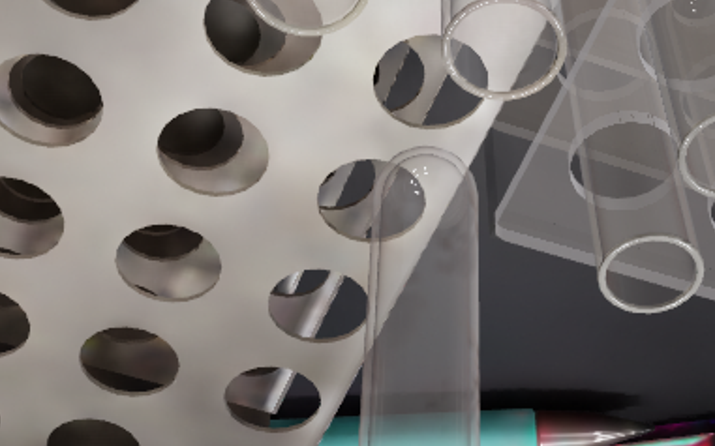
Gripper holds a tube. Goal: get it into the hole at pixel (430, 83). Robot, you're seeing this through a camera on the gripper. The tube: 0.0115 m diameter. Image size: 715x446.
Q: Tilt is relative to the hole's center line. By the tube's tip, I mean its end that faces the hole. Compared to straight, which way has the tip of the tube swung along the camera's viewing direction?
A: Toward the camera
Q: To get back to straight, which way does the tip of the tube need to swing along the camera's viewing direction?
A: Away from the camera
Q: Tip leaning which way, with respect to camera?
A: Toward the camera.
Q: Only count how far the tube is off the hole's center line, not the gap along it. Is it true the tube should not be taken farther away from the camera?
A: Yes
